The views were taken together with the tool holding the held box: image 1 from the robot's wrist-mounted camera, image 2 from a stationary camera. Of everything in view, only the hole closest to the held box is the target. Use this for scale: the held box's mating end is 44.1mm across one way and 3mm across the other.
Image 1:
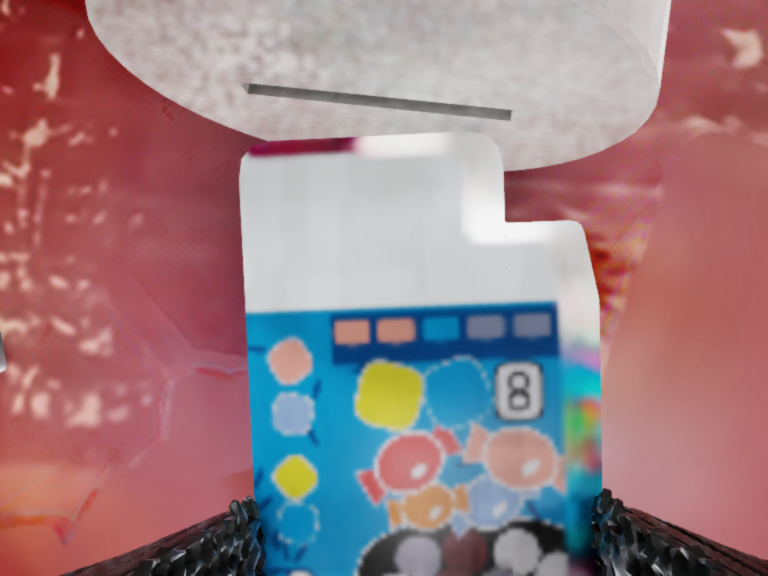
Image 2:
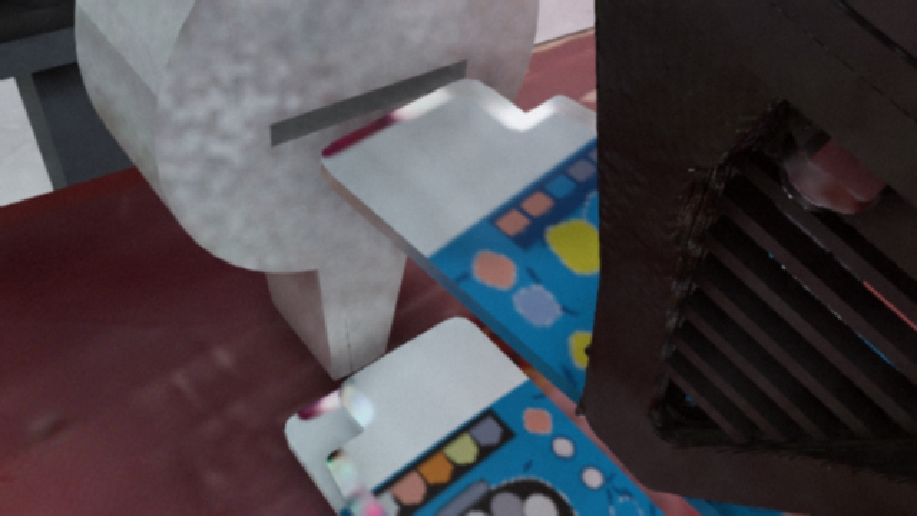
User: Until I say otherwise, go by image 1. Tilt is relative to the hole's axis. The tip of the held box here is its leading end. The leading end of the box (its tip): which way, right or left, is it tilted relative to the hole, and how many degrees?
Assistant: Left, 11°
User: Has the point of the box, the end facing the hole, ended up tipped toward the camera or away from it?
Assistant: Toward the camera
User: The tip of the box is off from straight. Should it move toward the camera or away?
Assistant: away
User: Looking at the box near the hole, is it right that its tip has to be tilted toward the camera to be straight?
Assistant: No
